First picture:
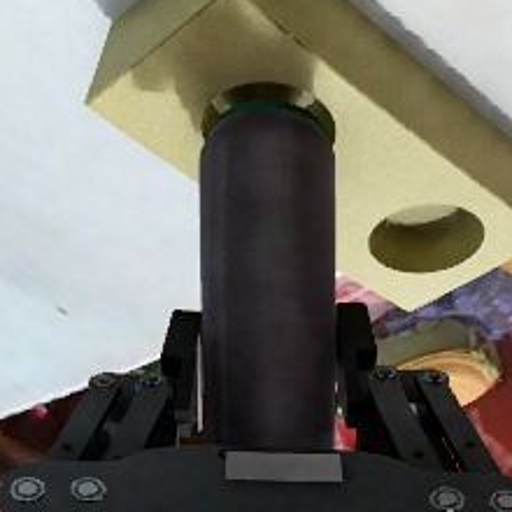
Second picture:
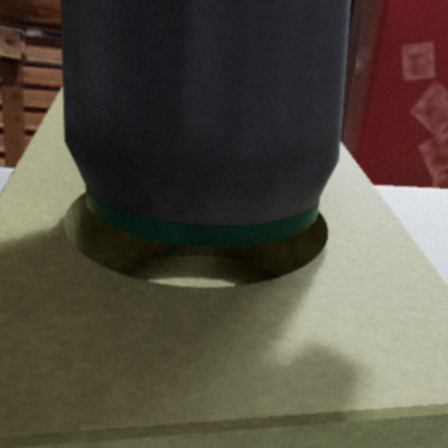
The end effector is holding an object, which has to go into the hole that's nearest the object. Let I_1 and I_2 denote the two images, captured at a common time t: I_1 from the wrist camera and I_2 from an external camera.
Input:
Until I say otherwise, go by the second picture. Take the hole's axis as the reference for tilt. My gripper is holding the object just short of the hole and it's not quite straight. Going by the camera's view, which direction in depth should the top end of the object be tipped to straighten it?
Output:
Toward the camera
